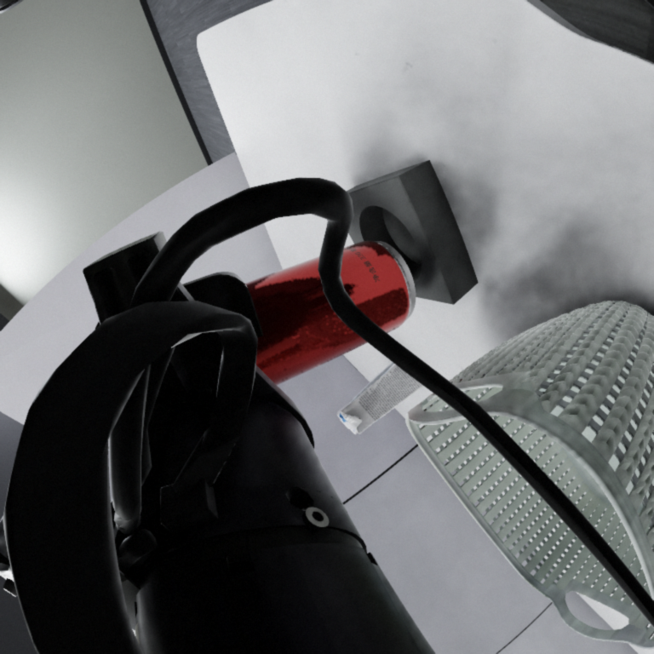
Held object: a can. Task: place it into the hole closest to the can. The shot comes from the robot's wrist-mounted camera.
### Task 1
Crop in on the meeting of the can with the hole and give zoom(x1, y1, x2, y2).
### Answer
zoom(240, 160, 540, 460)
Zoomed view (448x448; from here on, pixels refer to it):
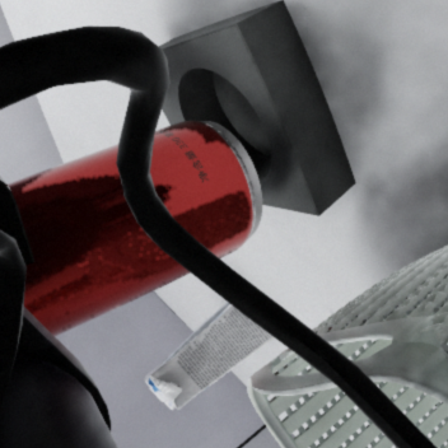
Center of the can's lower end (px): (222, 180)
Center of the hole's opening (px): (222, 127)
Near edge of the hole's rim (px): (250, 104)
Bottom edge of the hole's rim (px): (259, 181)
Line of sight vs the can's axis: 58.8 deg
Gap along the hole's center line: 21.1 mm
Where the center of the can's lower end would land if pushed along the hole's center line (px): (256, 155)
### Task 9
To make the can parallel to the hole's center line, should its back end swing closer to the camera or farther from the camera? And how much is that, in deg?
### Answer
Farther, 4.9 deg
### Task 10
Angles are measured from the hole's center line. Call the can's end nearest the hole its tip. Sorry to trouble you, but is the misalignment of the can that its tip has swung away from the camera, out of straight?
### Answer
Yes
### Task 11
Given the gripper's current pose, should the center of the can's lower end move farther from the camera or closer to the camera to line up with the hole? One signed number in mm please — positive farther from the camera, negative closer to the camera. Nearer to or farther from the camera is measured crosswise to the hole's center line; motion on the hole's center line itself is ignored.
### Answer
11.1
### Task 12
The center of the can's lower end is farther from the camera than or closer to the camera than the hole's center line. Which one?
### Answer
Closer
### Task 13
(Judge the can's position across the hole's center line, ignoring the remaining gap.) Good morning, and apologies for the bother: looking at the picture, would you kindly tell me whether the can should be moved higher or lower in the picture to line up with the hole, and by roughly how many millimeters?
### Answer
Higher, by 19.2 mm
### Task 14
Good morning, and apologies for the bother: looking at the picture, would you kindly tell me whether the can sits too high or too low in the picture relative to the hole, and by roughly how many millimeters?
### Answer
Too low, by 19.2 mm
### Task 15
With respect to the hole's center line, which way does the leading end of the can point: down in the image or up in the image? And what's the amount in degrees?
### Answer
Down, 12.1 deg
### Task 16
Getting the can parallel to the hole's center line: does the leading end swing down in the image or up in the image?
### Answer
Up
